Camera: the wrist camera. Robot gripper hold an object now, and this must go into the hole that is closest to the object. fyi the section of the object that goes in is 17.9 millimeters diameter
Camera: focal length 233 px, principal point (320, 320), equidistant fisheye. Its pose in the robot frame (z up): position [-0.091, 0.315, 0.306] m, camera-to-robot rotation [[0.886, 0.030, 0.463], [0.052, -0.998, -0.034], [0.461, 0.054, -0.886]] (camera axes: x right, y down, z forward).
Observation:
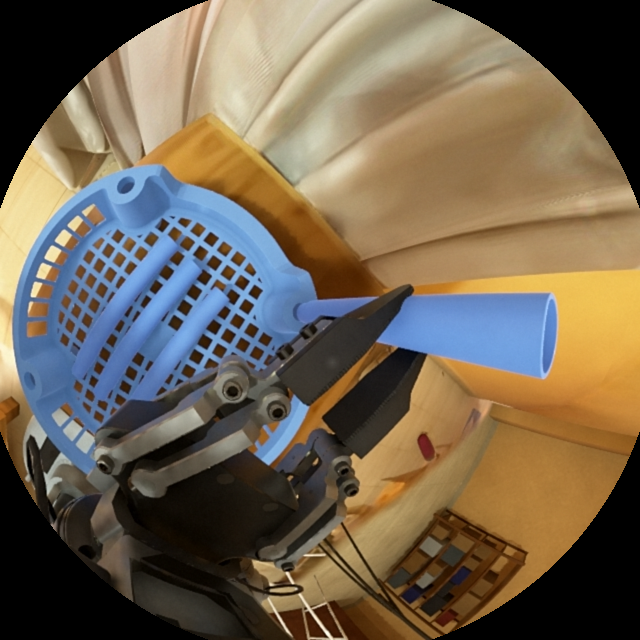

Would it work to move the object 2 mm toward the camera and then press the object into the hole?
Not yet. That move goes the wrong way. Swing the object's back end 6° away from the camera, pivoting on its leading end. Move the object 2 mm away from the camera. Then slide it straight in.
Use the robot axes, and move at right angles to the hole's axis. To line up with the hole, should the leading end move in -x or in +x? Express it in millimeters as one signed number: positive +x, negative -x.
2
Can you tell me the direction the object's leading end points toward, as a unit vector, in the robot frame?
[0.10, 0.00, -1.00]
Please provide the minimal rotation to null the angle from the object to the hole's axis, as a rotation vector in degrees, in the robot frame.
[0, 6, 0]
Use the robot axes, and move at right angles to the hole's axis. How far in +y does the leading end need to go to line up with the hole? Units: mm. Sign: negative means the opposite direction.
0
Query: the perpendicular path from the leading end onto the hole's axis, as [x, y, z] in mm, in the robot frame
[1.7, 0.4, 0.0]
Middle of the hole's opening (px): (301, 312)
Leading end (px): (306, 312)
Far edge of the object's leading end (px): (315, 313)
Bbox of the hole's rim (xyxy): [292, 302, 310, 322]
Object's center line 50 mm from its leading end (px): (329, 314)
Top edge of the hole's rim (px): (302, 302)
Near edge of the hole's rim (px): (292, 311)
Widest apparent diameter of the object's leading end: 20 px
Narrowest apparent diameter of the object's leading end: 19 px
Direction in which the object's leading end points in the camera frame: [-0.37, -0.06, 0.93]
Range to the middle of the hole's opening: 22.1 cm
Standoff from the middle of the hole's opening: 13 mm
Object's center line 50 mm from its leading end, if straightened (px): (335, 314)
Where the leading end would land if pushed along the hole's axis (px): (300, 312)
